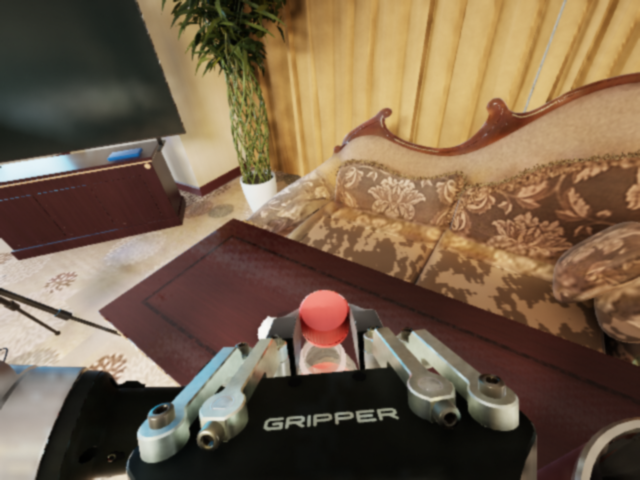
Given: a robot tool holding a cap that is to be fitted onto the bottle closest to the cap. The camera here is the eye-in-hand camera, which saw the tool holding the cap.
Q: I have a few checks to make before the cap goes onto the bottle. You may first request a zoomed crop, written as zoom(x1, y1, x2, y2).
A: zoom(270, 260, 390, 380)
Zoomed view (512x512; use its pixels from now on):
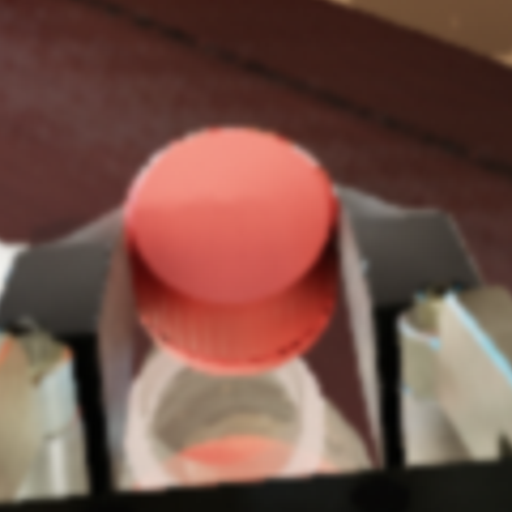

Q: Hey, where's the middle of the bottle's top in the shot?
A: (223, 418)

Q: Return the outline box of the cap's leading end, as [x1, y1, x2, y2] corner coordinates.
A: [132, 186, 338, 375]

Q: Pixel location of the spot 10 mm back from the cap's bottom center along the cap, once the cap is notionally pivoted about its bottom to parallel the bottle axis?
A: (231, 234)

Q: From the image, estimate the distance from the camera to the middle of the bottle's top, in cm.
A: 20.3 cm

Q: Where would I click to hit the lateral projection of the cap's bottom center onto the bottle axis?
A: (209, 311)

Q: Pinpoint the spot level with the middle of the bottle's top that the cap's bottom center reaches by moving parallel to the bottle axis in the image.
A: (246, 383)

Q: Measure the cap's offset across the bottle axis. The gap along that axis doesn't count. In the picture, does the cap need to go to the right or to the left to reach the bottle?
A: It needs to go to the left.

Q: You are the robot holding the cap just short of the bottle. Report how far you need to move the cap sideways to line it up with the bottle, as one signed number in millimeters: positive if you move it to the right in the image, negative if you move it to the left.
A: -4.4 mm

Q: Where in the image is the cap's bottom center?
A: (235, 275)

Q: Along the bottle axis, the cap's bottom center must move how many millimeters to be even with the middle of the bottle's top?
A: 30.7 mm

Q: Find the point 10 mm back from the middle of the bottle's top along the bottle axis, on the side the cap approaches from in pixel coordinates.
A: (219, 385)

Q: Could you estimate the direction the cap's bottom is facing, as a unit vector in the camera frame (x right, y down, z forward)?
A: [0.05, 0.72, 0.69]

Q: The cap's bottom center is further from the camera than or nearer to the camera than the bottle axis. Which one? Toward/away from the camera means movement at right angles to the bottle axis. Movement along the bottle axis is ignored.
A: Further

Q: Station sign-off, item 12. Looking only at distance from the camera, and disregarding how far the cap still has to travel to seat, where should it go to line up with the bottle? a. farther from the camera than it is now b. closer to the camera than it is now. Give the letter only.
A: b

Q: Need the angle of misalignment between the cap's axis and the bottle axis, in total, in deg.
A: 5
